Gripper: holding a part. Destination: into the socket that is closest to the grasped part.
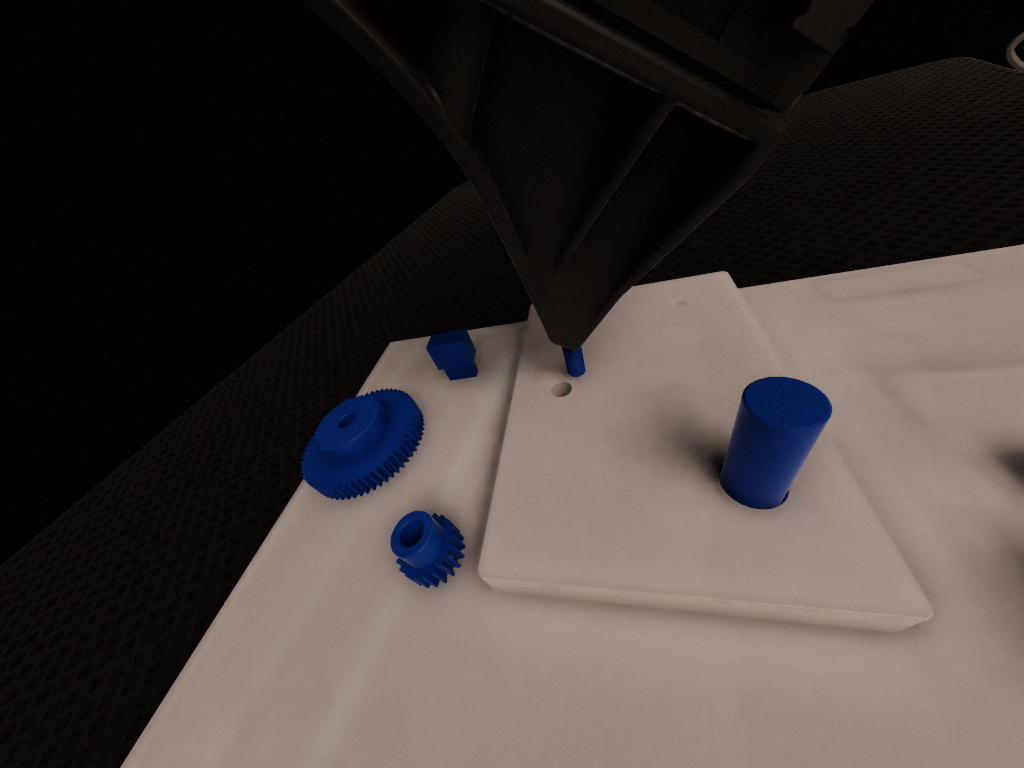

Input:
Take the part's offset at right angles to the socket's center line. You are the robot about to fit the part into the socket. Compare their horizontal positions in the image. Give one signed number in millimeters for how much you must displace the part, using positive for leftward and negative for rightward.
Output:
+8.3 mm
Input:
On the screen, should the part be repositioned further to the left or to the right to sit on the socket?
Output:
It should be repositioned further to the left.
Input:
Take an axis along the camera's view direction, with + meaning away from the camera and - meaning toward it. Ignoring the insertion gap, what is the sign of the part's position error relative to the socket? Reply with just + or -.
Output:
+
